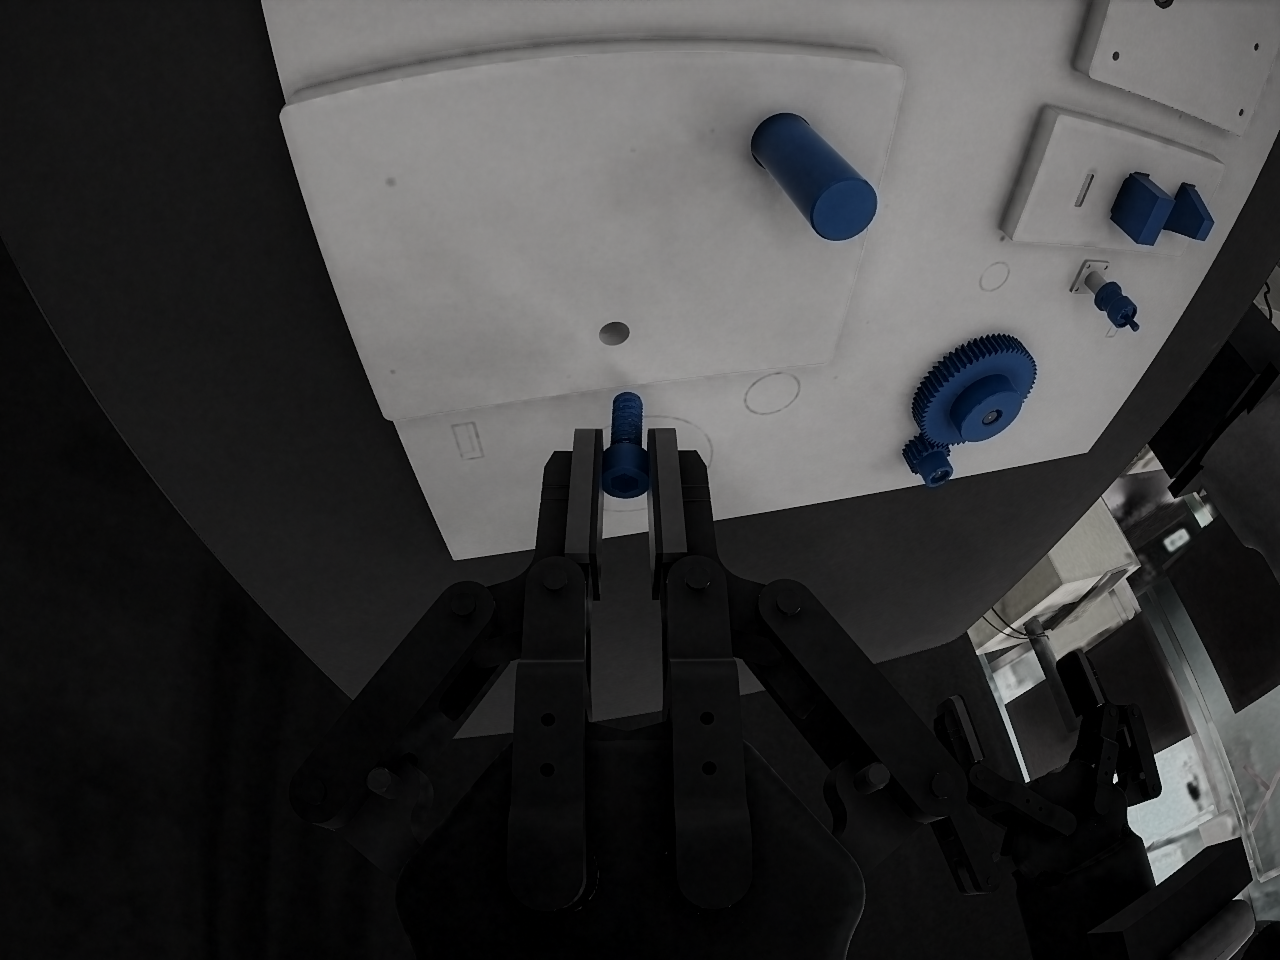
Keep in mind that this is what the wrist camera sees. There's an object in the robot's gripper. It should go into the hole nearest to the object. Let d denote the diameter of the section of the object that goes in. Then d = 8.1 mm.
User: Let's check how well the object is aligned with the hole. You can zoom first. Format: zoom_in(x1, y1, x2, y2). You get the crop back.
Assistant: zoom_in(530, 300, 740, 510)
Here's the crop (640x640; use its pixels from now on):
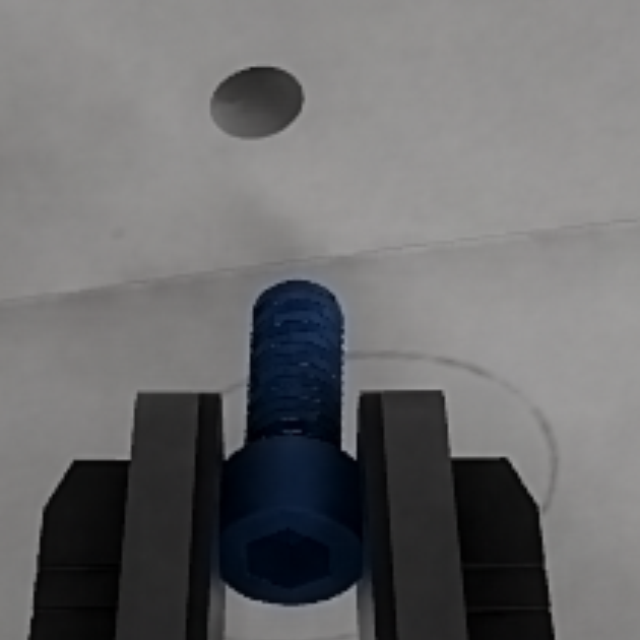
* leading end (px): (298, 312)
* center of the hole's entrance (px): (256, 104)
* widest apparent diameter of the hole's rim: 93 px
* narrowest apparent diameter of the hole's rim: 70 px
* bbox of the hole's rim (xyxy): [211, 67, 302, 139]
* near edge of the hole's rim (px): (247, 69)
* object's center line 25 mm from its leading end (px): (290, 529)
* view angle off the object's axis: 45°
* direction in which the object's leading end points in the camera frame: [0.01, -0.78, 0.62]
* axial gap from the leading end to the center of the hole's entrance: 24.4 mm
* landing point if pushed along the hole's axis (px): (253, 137)

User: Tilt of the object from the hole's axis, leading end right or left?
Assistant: right

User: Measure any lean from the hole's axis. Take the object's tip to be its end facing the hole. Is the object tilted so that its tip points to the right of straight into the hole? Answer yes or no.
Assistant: yes

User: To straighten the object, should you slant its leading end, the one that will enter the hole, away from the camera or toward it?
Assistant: toward

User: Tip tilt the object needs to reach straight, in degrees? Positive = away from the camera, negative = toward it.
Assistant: -4°

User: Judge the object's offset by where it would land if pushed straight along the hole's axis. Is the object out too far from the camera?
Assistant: Yes

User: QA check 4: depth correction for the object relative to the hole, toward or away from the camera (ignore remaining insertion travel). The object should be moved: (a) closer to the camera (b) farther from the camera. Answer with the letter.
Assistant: a
